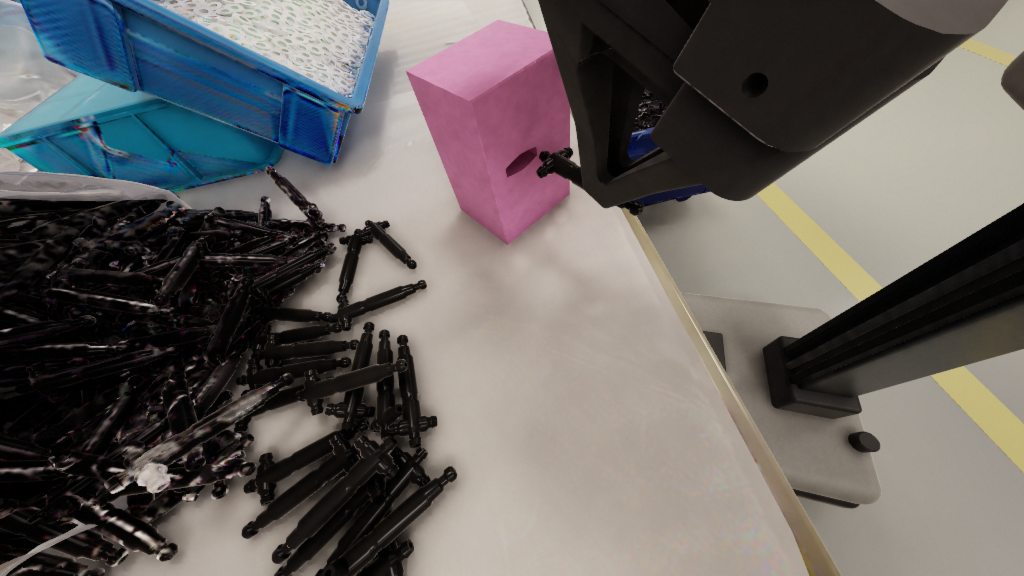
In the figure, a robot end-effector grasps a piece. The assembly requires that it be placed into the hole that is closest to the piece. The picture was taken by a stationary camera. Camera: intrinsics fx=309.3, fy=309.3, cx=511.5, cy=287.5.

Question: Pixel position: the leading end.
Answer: [542, 155]

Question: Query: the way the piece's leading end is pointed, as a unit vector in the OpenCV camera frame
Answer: [-0.67, -0.59, 0.45]

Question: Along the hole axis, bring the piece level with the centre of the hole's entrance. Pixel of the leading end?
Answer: [530, 148]

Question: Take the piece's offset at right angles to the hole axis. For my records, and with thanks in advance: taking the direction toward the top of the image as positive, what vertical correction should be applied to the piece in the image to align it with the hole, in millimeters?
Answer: -7.4 mm

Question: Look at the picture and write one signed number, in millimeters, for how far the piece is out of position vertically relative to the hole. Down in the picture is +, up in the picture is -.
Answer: -7.4 mm

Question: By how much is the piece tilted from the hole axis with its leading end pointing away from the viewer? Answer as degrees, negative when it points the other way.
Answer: -1

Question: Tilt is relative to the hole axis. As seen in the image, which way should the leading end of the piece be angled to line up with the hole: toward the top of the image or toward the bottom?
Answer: bottom

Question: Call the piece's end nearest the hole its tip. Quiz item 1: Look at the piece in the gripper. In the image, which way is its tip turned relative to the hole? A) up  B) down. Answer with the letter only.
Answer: A

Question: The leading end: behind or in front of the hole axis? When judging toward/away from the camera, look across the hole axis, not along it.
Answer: behind

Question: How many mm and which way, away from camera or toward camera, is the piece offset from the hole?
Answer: 1.7 mm away from the camera.
